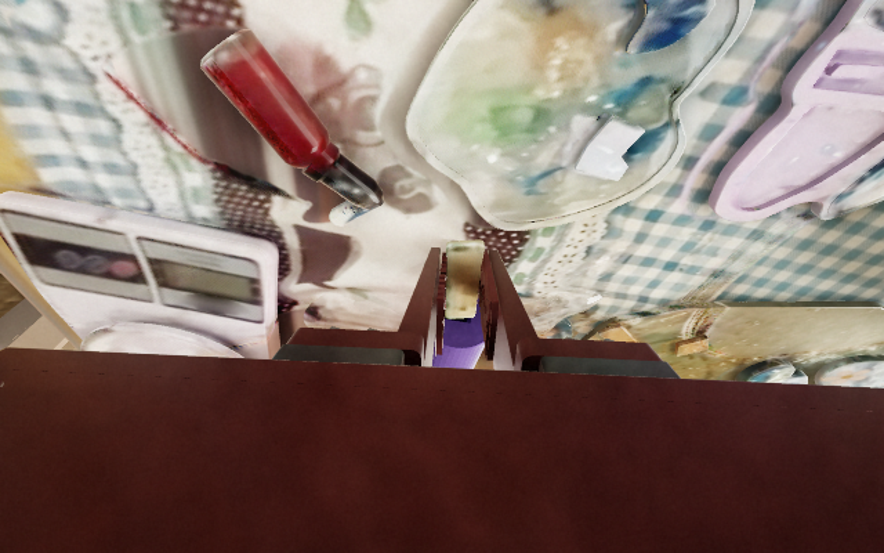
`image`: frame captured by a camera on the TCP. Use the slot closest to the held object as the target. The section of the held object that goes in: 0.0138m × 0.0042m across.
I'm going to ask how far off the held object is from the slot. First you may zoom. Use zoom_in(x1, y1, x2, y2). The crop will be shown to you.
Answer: zoom_in(370, 180, 560, 370)
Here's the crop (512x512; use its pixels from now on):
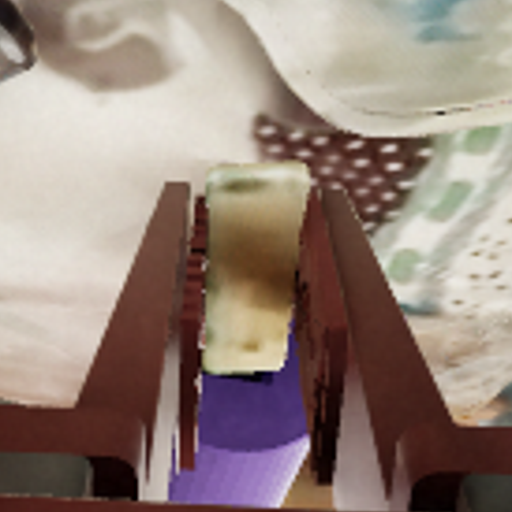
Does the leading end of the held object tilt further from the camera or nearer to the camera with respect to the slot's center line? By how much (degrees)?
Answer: nearer, 6°
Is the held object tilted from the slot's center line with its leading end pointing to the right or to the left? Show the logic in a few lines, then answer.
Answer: Leading end at (241, 367)
30 mm back along its center line: (251, 212)
If it were straight, that would be at (290, 236)
The difference has a component of 45.2 px to the left
At about 6.92 px/mm, that's 45.2 / 6.92 = 6.5 mm
Its rear end leans asin(6.5 / 30) = 13° that way, so its leading end points to the right
=> right
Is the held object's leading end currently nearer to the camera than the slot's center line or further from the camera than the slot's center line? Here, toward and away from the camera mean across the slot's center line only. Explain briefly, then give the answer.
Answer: Leading end at (241, 367), slot at (229, 364)
Gap along the axis ≈ 9.9 mm
Pushed straight in, it lands at (228, 402)
Its miss has a component of 36.5 px nearer to the camera
Scale that way ≈ 4.36 px/mm
Offset = 36.5 / 4.36 = 8.4 mm
=> nearer
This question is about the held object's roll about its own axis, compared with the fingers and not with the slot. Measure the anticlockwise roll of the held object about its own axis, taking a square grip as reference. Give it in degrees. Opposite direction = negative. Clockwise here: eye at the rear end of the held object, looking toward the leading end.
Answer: 3
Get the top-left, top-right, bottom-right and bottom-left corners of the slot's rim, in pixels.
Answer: (186, 344), (273, 358), (273, 385), (184, 370)
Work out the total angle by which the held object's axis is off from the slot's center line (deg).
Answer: 14°
